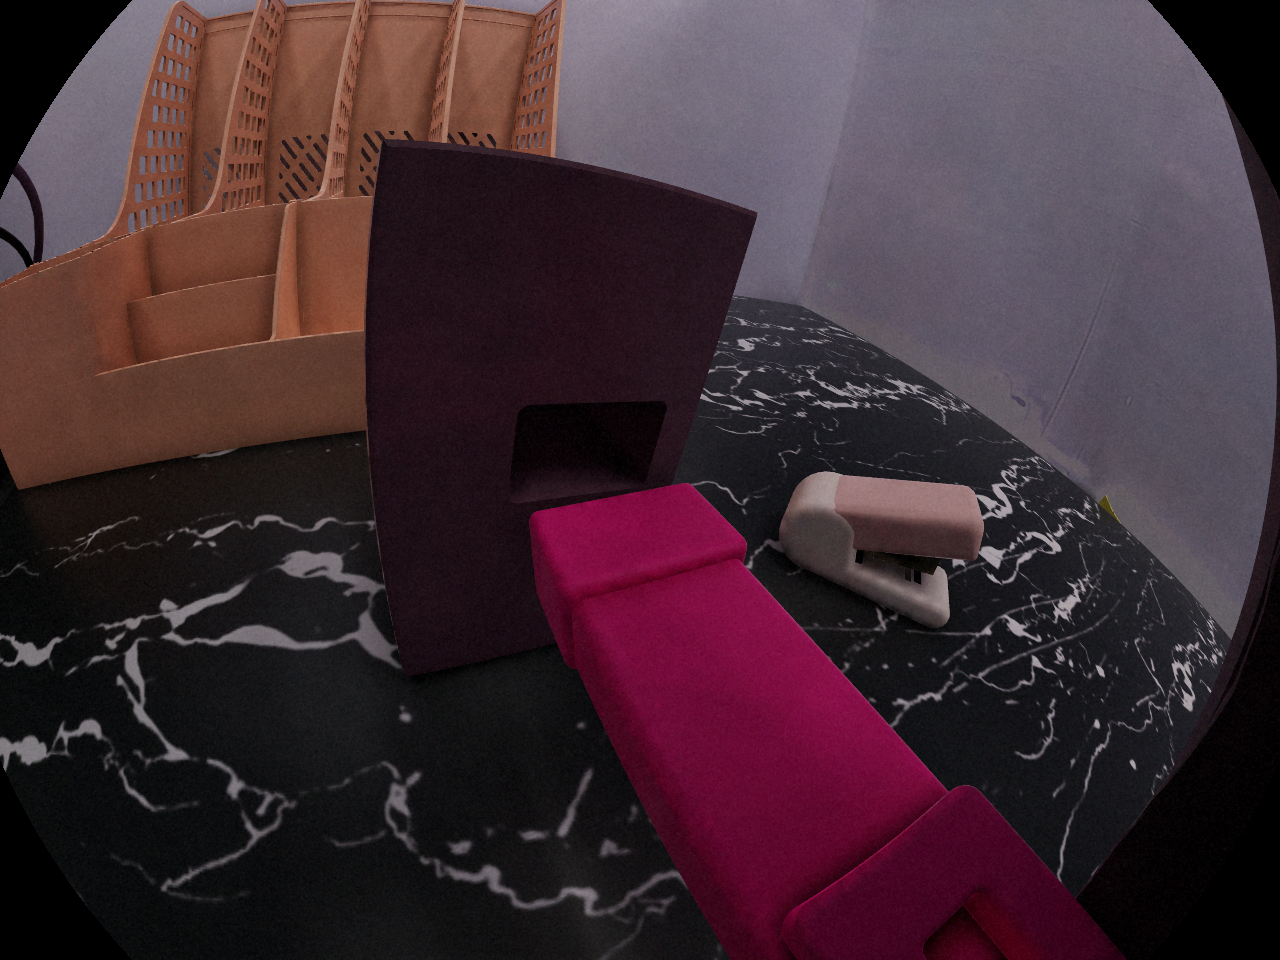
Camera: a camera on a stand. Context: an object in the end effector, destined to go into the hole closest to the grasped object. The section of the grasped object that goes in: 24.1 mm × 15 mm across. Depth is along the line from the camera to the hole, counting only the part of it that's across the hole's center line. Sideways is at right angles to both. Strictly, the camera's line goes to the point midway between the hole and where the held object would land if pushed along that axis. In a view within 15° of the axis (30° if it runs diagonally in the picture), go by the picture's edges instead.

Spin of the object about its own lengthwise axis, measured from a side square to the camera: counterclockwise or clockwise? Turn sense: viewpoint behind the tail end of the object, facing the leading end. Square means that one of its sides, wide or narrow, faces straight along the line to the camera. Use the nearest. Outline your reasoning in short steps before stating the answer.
Across its leading end, its midline runs from [530, 553] to [685, 519]
Square to the camera, that would run from [541, 579] to [681, 491]
So it's rolled about 26° clockwise
So: clockwise
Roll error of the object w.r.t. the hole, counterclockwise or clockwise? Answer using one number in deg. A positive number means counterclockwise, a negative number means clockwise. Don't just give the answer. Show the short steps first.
Across its leading end, its midline runs from [530, 553] to [685, 519]
Matched to the hole, that would run from [530, 543] to [683, 529]
So it's rolled about 9° counterclockwise
So: +9
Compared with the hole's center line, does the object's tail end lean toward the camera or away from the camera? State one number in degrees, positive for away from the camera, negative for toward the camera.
-9
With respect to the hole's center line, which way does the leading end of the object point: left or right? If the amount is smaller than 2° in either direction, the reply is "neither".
neither
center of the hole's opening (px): [589, 451]
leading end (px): [611, 536]
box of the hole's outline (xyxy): [507, 401, 669, 504]
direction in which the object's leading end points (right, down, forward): [-0.41, -0.49, 0.77]
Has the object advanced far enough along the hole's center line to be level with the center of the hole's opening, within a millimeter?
no
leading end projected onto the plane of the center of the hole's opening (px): [561, 463]
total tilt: 9°
